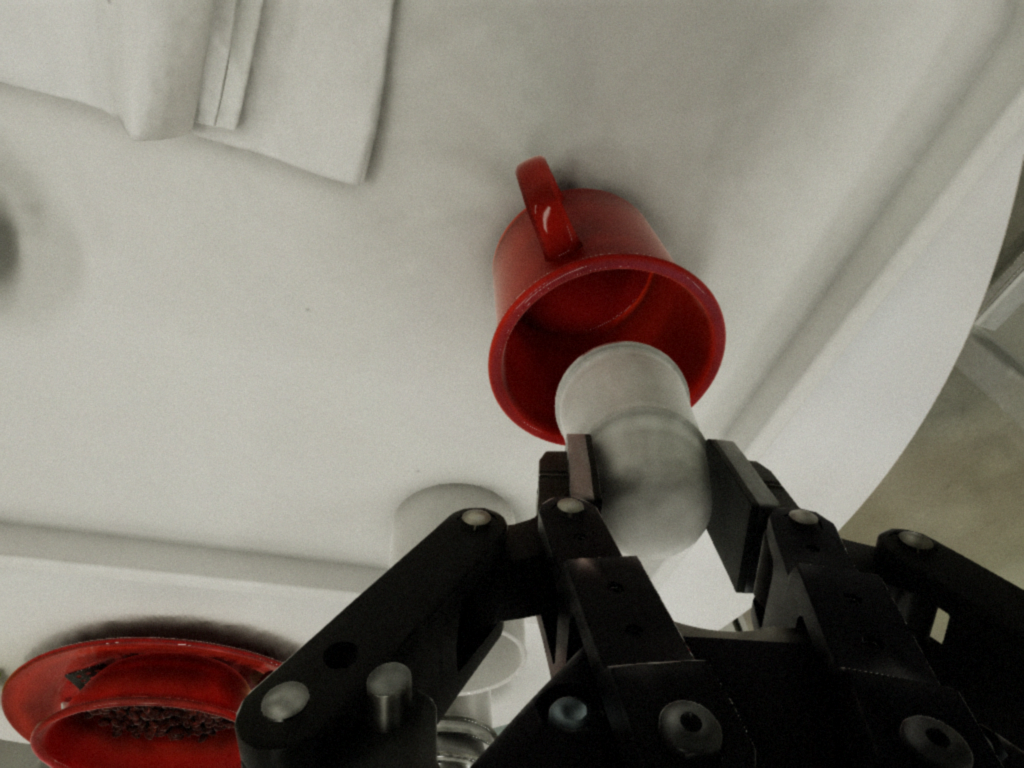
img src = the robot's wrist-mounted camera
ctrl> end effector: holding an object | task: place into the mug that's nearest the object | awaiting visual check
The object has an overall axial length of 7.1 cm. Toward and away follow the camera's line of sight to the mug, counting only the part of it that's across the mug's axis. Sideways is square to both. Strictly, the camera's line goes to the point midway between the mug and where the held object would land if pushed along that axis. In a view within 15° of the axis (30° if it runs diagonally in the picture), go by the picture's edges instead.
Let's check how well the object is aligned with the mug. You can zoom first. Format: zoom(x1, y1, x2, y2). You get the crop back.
zoom(270, 60, 860, 650)
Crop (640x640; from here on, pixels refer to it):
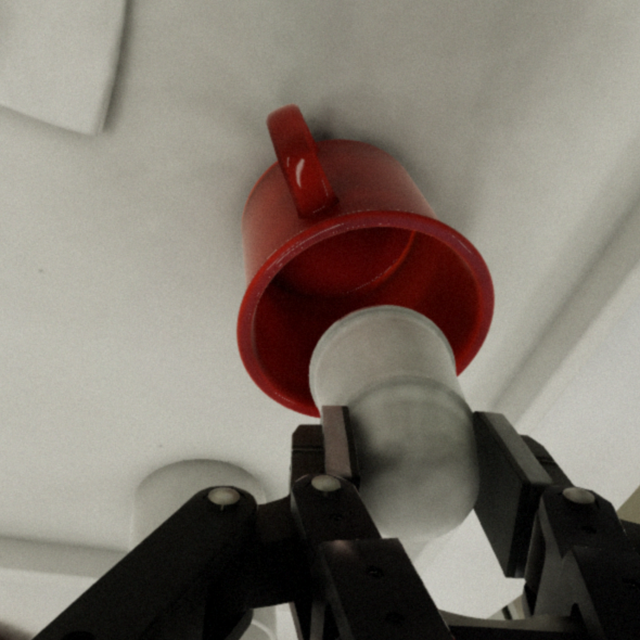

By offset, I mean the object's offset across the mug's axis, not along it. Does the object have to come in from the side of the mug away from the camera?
No

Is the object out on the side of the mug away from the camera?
No

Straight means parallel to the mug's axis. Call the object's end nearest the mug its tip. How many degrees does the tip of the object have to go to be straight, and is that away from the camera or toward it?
20°, toward the camera

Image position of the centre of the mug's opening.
(367, 330)

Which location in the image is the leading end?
(381, 373)

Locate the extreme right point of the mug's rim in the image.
(482, 292)

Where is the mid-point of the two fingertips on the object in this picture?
(402, 444)

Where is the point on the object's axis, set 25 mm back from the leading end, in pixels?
(392, 406)

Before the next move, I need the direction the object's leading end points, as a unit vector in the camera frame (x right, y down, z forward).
[0.04, -0.34, 0.94]

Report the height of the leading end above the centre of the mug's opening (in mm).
28.7

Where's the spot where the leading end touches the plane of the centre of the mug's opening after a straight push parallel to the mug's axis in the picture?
(363, 320)

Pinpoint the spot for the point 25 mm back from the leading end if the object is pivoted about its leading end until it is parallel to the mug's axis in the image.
(399, 430)
